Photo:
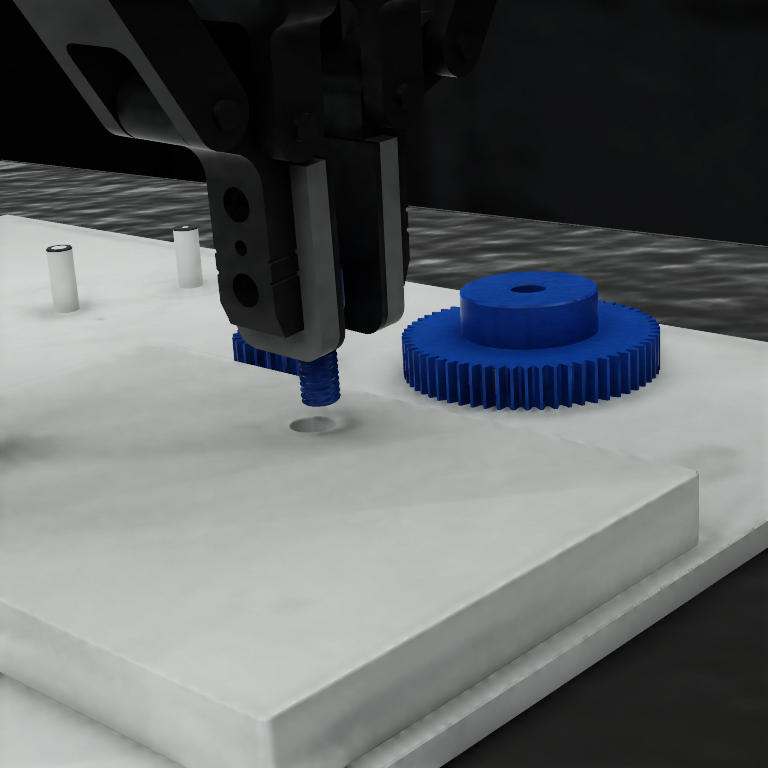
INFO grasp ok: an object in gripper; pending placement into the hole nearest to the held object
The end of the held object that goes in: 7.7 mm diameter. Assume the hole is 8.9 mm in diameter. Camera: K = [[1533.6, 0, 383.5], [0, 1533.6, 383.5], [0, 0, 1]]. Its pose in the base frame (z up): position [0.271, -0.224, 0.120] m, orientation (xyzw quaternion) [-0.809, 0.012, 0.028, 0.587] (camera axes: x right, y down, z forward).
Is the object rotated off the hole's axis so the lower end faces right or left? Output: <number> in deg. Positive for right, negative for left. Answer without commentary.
0
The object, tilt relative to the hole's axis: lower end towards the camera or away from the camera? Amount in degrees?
6° away
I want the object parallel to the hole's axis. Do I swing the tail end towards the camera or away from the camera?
Away
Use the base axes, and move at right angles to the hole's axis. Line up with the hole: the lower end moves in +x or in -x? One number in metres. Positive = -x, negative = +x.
0.002
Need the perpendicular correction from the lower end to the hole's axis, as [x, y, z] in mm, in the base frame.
[-1.8, -2.3, 0.0]
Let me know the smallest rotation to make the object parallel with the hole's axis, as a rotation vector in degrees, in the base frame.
[-6, 0, 0]
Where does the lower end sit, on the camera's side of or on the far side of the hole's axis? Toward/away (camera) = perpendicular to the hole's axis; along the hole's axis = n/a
Far side
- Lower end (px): (321, 398)
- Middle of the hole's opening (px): (313, 423)
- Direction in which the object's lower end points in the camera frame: [0.06, 0.91, 0.40]
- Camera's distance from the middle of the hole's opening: 30.1 cm
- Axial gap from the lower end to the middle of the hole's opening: 0.004 m
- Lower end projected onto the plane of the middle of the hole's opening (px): (322, 419)
